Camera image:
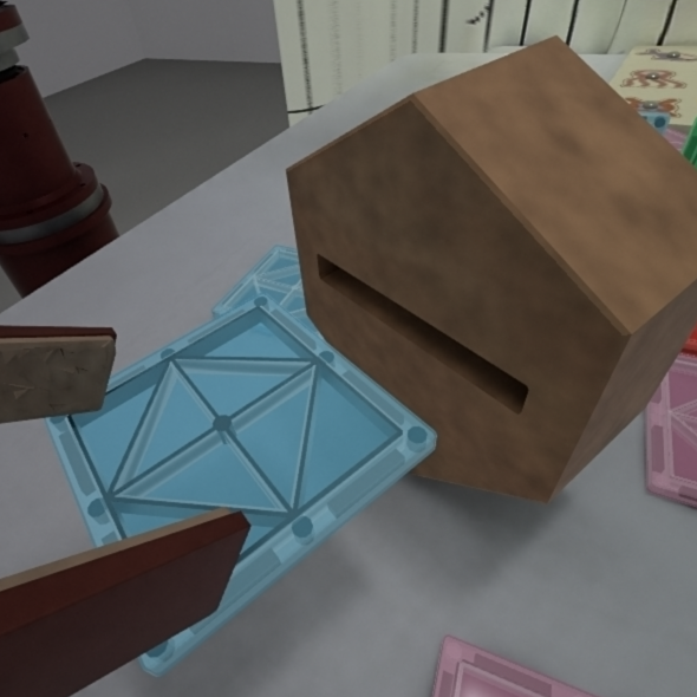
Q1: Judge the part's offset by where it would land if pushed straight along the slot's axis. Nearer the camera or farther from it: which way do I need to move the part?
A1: Nearer the camera.
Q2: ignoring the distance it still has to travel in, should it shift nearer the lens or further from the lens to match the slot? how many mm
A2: nearer the lens, 4.9 mm
